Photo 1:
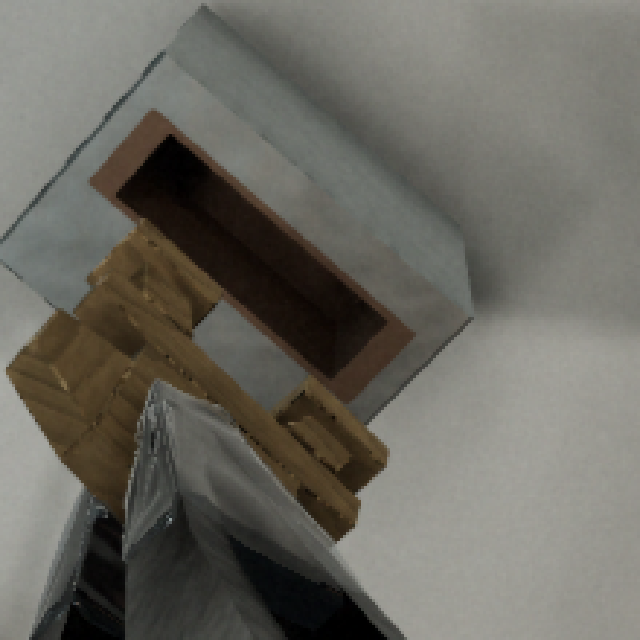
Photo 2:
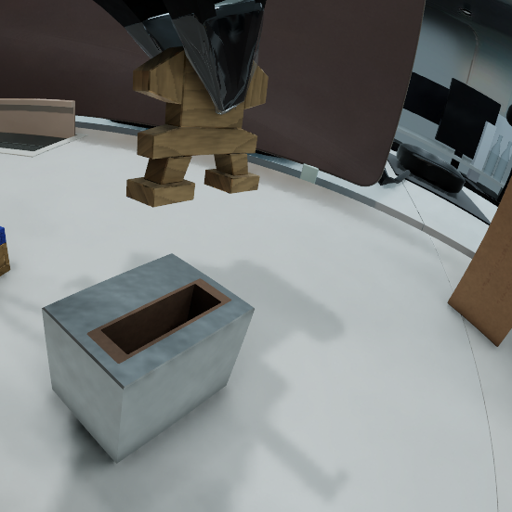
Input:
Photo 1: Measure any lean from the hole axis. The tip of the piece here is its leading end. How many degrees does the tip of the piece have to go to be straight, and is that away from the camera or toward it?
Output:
3°, away from the camera
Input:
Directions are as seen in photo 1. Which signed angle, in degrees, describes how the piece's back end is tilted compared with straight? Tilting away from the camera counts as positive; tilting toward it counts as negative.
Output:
+3°
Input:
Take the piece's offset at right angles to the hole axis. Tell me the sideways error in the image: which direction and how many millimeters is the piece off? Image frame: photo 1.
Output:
Right, 3 mm
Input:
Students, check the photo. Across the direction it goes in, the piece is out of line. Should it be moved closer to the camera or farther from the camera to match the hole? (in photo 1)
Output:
Farther
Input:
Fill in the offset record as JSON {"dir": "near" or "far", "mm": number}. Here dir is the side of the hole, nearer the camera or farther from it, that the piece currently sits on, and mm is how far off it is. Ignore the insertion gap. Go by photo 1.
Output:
{"dir": "near", "mm": 5}
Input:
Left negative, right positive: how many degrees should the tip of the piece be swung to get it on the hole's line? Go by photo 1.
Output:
-5°
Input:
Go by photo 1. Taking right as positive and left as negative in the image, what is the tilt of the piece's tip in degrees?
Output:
5°
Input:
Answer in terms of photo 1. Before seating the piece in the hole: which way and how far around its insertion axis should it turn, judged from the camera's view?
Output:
counterclockwise 2°
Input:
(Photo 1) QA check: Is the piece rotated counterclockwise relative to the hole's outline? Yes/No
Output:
No
